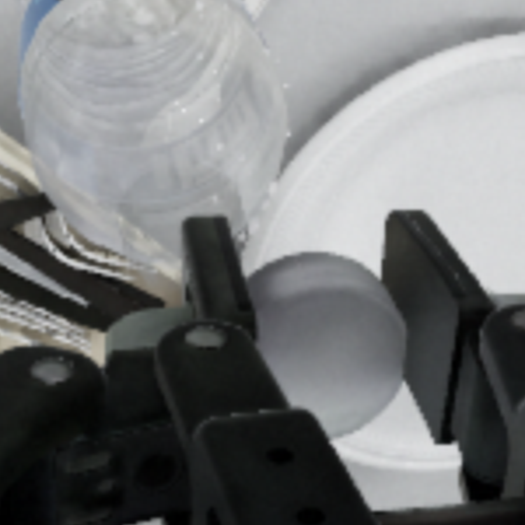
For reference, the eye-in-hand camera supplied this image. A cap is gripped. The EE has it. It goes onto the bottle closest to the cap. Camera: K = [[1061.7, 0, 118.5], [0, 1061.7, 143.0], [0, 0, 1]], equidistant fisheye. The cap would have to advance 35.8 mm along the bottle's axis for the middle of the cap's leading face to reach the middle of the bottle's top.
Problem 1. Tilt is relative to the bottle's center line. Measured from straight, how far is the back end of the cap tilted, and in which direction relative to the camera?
7°, toward the camera
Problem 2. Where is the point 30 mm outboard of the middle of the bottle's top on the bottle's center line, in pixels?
(211, 338)
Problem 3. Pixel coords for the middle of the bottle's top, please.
(185, 241)
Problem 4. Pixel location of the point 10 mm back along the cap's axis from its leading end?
(317, 362)
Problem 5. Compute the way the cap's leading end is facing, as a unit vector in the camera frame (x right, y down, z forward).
[-0.05, -0.36, 0.93]
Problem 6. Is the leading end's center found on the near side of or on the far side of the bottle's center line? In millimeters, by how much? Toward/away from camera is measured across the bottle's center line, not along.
Near side, 0.6 mm
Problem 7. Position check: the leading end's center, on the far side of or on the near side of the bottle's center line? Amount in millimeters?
Near side, 0.6 mm
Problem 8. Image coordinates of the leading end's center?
(304, 329)
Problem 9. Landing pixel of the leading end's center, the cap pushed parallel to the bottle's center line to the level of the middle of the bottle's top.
(260, 214)
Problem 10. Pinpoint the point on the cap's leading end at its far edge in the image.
(324, 399)
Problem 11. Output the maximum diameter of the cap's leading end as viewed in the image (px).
182 px
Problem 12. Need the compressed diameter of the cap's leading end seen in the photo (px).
151 px
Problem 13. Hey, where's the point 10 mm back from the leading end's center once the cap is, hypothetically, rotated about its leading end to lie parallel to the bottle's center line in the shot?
(318, 369)
